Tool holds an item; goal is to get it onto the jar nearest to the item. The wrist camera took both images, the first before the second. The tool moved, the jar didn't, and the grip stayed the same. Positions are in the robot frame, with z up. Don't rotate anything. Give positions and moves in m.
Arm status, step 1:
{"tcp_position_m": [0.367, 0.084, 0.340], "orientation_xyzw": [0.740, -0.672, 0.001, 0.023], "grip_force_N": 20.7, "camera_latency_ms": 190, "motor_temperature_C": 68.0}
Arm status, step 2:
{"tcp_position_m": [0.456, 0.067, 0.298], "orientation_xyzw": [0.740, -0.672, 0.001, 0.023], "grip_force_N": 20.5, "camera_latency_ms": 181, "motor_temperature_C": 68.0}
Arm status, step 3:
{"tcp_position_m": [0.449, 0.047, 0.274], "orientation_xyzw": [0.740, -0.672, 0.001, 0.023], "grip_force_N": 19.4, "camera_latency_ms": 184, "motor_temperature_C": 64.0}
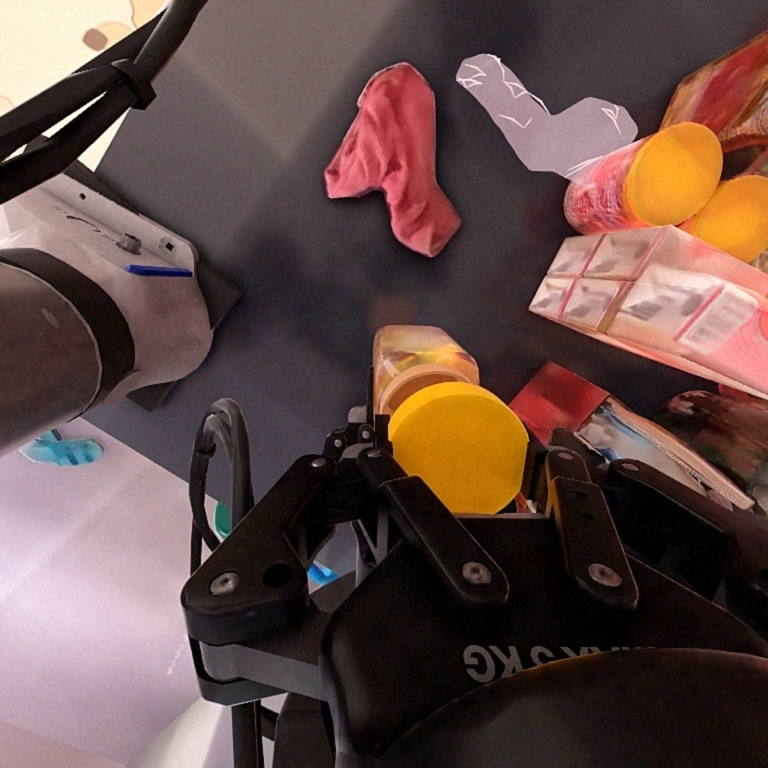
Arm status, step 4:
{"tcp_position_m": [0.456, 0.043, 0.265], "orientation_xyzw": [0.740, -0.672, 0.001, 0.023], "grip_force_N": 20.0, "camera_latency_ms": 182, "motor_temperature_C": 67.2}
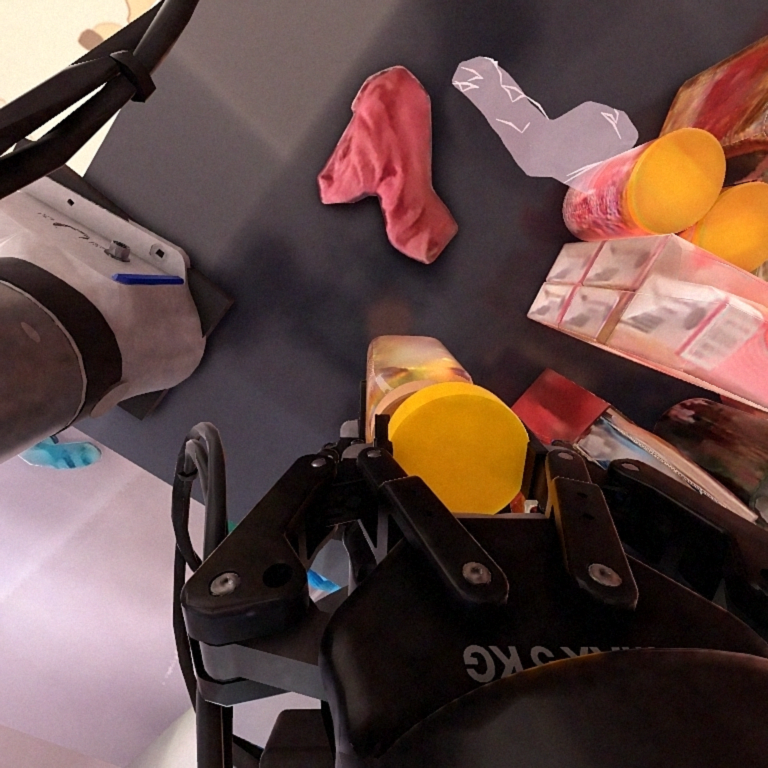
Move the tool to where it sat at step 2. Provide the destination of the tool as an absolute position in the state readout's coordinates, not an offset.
[0.456, 0.067, 0.298]
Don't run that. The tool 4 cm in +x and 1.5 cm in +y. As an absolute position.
[0.496, 0.058, 0.265]
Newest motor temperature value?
67.2 C
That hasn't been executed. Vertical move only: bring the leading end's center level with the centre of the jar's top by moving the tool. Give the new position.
[0.456, 0.043, 0.249]
